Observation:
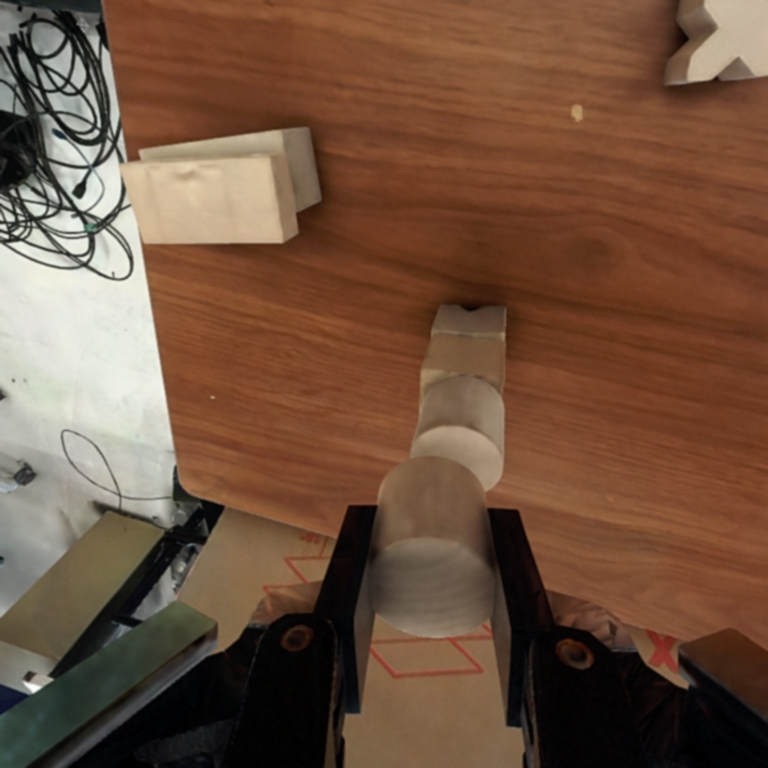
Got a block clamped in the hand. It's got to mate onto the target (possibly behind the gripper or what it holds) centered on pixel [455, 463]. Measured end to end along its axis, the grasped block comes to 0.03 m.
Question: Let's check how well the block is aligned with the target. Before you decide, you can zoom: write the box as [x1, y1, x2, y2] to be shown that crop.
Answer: [270, 310, 610, 650]
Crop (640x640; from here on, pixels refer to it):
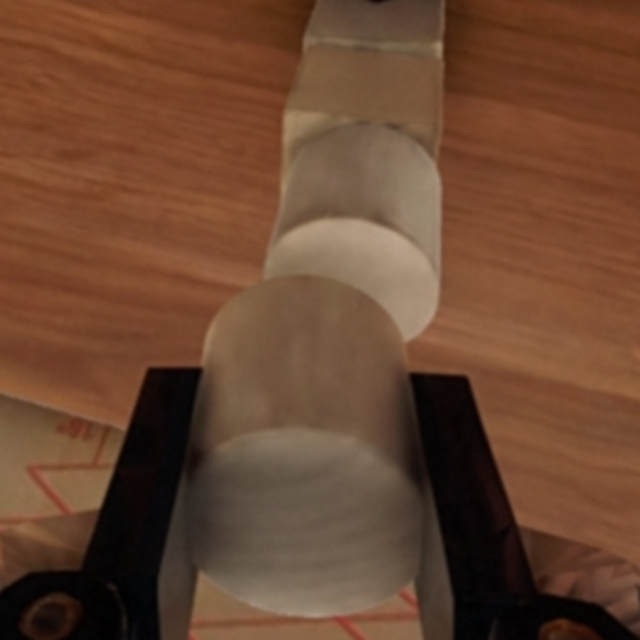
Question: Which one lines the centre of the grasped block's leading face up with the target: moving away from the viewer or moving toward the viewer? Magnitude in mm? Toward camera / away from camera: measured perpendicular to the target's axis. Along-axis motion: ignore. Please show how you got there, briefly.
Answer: Leading end at [304, 358], target at [348, 289]
Gap along the axis ≈ 20.0 mm
Pushed straight on, it lands at [322, 269]
Its miss has a component of 14.7 px toward the viewer
Scale that way ≈ 4.74 px/mm
Offset = 14.7 / 4.74 = 3.1 mm
Answer: away, 3.1 mm
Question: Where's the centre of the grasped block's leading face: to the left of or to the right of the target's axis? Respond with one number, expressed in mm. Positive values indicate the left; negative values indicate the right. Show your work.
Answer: Leading end at [304, 358], target at [348, 289]
Gap along the axis ≈ 20.0 mm
Pushed straight on, it lands at [322, 269]
Its miss has a component of 29.0 px to the left
Scale that way ≈ 6.25 px/mm
Offset = 29.0 / 6.25 = 4.6 mm
Answer: 4.6
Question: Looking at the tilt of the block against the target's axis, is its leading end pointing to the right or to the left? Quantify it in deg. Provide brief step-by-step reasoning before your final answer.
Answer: Leading end at [304, 358]
20 mm back along its center line: [303, 465]
If it were straight, that would be at [280, 476]
The difference has a component of 20.9 px to the right
At about 8.33 px/mm, that's 20.9 / 8.33 = 2.5 mm
Its back end leans asin(2.5 / 20) = 7° that way, so its leading end points to the left
Answer: left, 7°
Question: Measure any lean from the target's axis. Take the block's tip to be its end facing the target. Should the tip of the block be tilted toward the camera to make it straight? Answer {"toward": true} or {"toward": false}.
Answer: {"toward": true}
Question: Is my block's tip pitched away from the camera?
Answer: Yes.
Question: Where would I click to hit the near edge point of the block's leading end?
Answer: [317, 273]
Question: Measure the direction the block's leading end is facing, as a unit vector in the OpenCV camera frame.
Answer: [0.10, -0.41, 0.91]
